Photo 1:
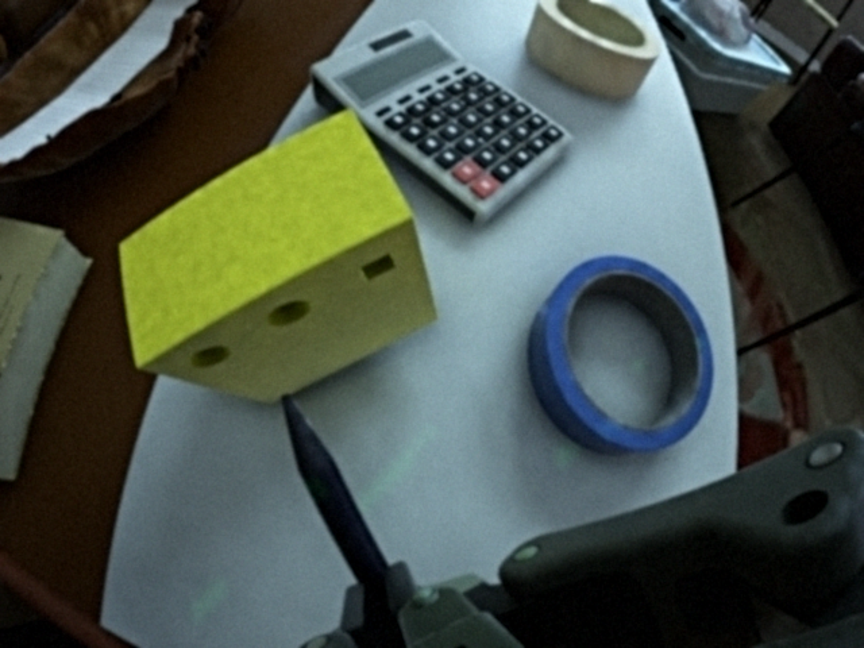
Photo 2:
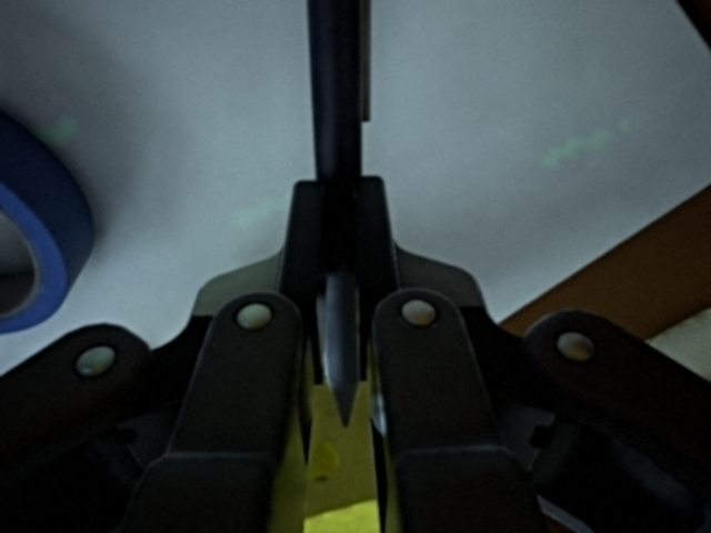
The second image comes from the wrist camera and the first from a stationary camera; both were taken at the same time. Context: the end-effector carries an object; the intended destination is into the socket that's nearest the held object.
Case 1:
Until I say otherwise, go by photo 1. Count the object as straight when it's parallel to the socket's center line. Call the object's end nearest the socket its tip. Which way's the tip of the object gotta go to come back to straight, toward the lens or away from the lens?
Away
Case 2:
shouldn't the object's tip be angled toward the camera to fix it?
no
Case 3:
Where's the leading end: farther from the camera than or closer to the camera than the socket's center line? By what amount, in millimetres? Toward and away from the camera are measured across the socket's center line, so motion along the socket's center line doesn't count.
farther, 2.6 mm
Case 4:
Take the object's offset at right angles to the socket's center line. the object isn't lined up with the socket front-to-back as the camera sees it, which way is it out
back, away from the camera
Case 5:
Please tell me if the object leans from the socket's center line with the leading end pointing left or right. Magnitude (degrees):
left, 1°
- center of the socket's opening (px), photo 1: [289, 313]
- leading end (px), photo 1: [284, 394]
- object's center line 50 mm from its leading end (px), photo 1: [368, 565]
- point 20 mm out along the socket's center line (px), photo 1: [315, 382]
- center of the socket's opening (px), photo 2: [318, 460]
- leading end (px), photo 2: [345, 423]
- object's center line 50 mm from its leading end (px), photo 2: [341, 273]
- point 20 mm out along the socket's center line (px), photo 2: [314, 429]
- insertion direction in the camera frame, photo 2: [0.00, 0.73, 0.68]
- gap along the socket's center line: 19.3 mm
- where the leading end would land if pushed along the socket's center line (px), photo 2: [346, 454]
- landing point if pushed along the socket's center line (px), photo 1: [260, 328]
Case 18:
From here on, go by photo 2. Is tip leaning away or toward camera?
toward
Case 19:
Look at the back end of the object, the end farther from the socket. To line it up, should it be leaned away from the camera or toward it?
Toward it
